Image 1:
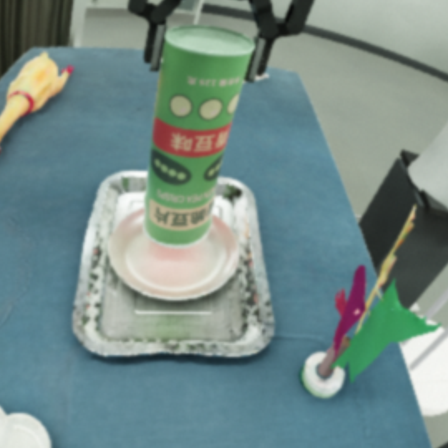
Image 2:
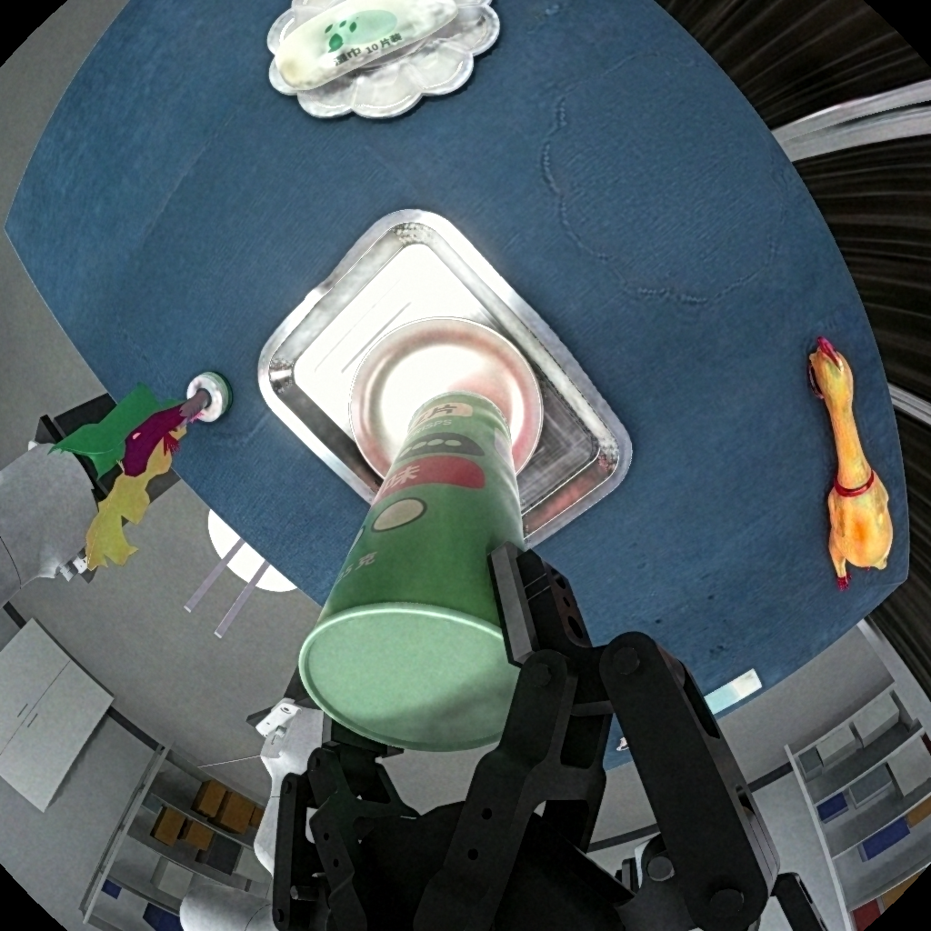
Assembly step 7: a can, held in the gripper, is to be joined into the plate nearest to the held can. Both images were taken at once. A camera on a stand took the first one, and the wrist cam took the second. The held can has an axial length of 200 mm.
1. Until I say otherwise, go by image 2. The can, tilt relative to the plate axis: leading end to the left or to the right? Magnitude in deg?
Left, 1 deg
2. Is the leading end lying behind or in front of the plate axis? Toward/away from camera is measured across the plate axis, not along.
Behind
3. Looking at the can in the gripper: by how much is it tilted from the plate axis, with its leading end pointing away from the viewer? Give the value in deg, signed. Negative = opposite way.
+1
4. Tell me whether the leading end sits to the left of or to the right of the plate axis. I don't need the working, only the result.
Right
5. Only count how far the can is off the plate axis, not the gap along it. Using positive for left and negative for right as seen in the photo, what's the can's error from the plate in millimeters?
-15.4 mm
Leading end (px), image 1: (176, 225)
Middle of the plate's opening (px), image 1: (174, 245)
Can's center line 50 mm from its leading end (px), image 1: (181, 187)
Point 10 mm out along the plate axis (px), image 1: (175, 238)
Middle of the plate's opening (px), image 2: (443, 416)
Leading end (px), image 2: (459, 440)
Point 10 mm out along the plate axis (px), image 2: (441, 421)
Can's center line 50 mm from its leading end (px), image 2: (454, 471)
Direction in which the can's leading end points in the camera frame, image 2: [0.04, -0.40, 0.91]
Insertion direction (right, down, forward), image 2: [0.06, -0.42, 0.91]
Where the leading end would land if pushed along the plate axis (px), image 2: (460, 435)
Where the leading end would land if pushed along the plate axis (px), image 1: (175, 233)
